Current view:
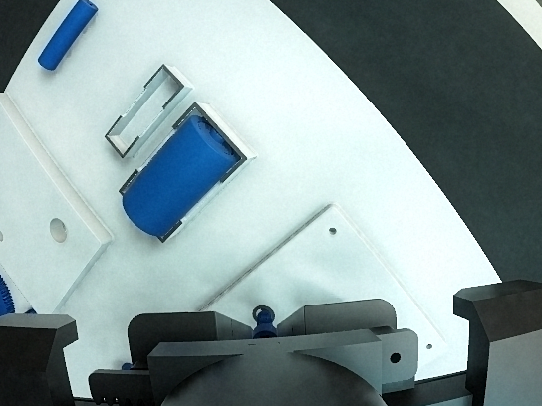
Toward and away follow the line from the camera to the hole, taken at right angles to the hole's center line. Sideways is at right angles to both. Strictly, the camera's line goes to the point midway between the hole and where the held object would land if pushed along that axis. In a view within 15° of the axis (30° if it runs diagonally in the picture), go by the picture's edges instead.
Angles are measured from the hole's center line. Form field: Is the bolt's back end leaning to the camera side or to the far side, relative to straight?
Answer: The back end leans 9° to the camera side.

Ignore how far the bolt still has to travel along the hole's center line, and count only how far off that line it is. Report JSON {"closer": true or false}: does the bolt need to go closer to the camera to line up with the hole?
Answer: {"closer": false}

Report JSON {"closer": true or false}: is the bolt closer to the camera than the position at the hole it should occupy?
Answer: {"closer": true}

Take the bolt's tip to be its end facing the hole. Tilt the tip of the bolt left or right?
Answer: Right

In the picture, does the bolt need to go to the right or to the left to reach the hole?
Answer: It needs to go to the left.

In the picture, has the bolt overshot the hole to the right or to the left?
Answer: It has overshot to the right.

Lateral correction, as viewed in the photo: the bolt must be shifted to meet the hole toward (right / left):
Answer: Left
